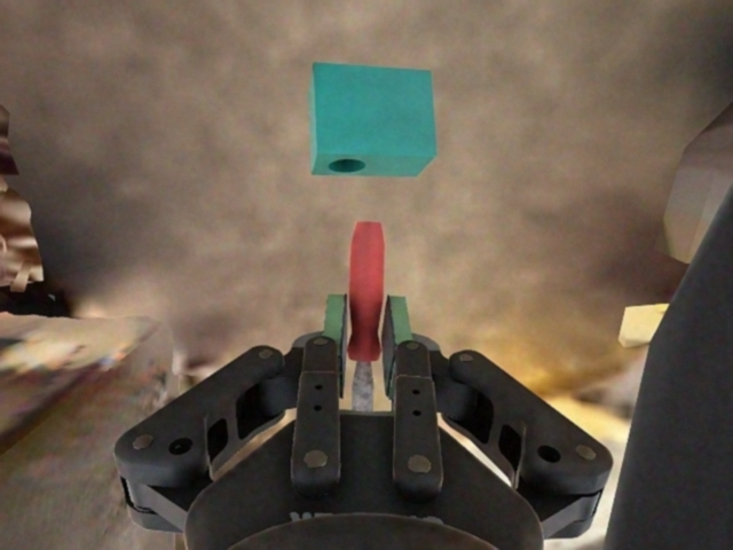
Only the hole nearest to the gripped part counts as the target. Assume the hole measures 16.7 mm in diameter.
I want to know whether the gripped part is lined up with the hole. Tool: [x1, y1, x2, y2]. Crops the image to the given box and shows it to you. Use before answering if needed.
[280, 110, 550, 380]
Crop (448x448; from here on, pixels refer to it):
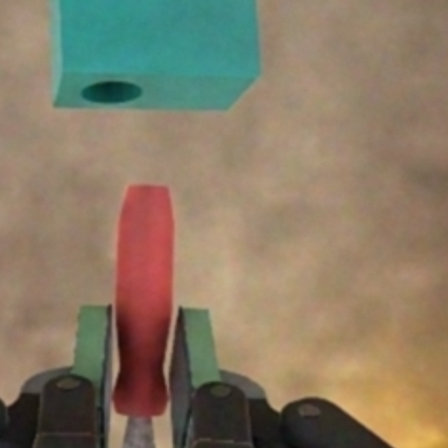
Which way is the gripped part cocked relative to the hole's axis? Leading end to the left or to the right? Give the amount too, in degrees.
Right, 4.8 degrees
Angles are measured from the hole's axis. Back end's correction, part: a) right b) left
a
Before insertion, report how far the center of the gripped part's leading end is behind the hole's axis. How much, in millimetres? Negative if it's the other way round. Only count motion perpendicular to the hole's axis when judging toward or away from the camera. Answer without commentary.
6.3
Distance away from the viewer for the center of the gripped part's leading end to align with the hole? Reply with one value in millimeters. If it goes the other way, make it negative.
-6.3
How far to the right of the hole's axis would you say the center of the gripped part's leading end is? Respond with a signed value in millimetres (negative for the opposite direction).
8.5
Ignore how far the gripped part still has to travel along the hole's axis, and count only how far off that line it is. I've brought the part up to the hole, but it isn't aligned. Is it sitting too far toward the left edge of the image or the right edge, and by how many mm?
The right edge, 8.5 mm
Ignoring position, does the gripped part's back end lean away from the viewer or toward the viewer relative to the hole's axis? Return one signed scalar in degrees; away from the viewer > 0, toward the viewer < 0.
7.2
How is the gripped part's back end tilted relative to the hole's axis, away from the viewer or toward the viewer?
Away
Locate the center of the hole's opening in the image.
[111, 92]
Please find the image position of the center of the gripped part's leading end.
[147, 187]
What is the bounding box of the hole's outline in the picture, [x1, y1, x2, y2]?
[80, 81, 142, 103]
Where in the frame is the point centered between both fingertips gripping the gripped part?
[142, 344]
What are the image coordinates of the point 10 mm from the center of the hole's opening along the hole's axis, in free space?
[113, 128]
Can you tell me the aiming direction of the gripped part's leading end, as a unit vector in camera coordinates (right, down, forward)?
[0.03, -1.00, -0.01]
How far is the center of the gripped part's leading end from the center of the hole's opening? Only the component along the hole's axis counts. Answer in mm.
25.0 mm
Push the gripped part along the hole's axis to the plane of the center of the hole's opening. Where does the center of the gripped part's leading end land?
[142, 99]
